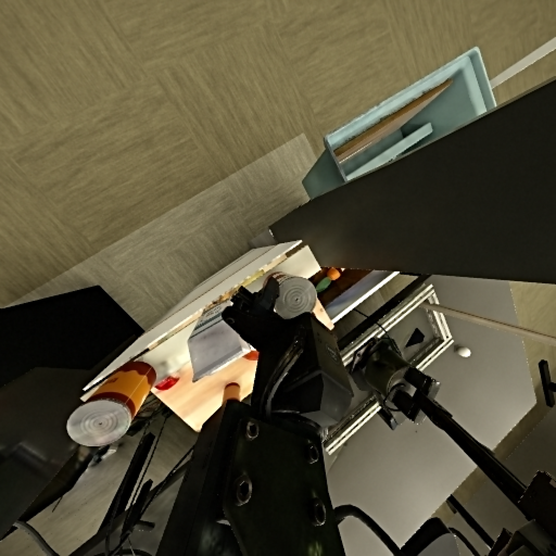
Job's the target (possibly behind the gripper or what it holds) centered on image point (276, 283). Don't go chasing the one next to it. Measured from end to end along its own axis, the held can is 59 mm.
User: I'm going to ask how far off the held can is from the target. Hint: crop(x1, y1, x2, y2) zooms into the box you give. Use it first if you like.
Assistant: crop(170, 210, 370, 410)
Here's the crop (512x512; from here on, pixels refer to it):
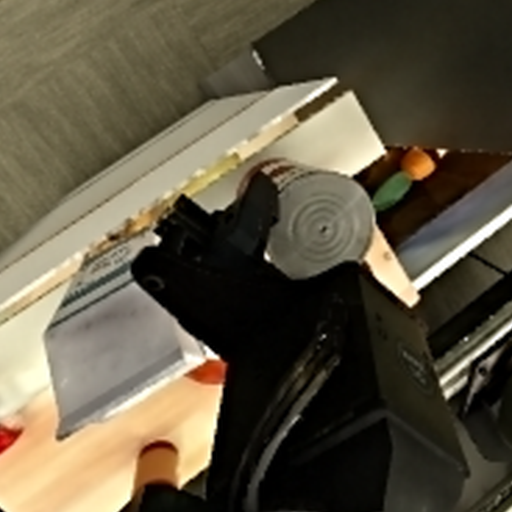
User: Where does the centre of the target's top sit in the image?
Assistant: (271, 189)
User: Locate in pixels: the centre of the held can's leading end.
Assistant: (277, 200)
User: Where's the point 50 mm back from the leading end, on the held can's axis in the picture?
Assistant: (312, 223)
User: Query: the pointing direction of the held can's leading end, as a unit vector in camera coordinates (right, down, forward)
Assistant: [-0.26, -0.12, 0.96]
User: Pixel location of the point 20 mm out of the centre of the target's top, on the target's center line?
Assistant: (282, 196)
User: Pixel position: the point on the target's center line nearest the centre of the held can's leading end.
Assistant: (277, 193)
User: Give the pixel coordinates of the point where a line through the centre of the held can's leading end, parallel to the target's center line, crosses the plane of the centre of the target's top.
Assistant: (271, 195)
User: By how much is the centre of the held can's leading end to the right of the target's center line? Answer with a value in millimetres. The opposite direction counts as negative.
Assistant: -0.3
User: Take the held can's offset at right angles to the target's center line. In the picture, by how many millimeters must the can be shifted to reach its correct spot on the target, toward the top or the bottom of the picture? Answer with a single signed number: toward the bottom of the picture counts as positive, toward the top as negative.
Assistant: -3.3 mm
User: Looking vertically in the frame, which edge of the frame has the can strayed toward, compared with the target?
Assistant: The bottom edge
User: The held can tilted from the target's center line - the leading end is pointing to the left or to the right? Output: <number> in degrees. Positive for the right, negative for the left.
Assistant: -1
